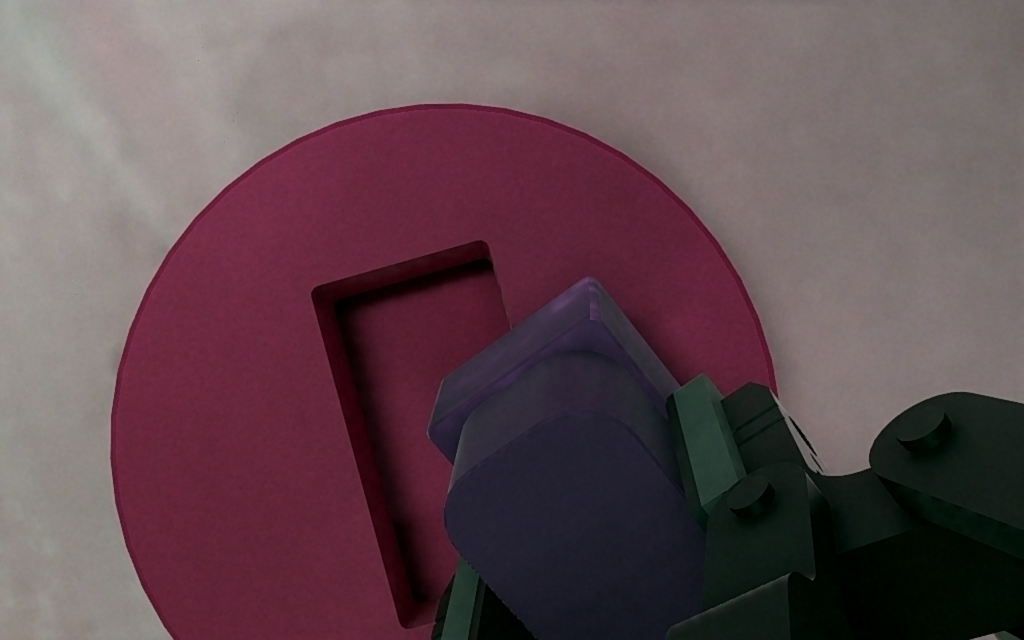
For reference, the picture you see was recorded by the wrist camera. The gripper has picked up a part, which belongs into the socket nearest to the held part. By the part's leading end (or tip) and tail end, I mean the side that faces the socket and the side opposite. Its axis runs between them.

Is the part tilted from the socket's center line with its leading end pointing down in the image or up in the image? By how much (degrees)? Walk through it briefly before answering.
Leading end at (627, 469)
30 mm back along its center line: (639, 572)
If it were straight, that would be at (651, 483)
The difference has a component of 91.7 px down in the image
At about 7.34 px/mm, that's 91.7 / 7.34 = 12.5 mm
Its tail end leans asin(12.5 / 30) = 25° that way, so its leading end points up in the image
=> Up, 25 deg
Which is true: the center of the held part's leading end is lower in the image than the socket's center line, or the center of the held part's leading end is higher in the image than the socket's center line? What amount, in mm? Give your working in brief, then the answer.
Leading end at (627, 469), socket at (444, 431)
Gap along the axis ≈ 19.2 mm
Pushed straight in, it lands at (616, 462)
Its miss has a component of 31.0 px down in the image
Scale that way ≈ 5.39 px/mm
Offset = 31.0 / 5.39 = 5.8 mm
=> Lower, 5.8 mm
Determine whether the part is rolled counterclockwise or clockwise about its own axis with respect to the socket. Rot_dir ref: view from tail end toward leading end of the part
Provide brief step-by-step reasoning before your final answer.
Across its leading end, its midline runs from (552, 517) to (705, 418)
Matched to the socket, that would run from (537, 490) to (720, 447)
So it's rolled about 21° counterclockwise
=> Counterclockwise
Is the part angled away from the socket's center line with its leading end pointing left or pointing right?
Right
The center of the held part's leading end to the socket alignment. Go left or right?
Left
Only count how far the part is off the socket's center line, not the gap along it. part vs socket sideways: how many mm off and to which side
32.1 mm, right
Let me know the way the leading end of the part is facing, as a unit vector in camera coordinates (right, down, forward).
[0.05, -0.34, 0.94]
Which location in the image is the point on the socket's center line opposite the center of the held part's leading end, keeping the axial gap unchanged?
(436, 434)
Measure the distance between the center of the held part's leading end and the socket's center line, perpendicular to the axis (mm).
32.6 mm
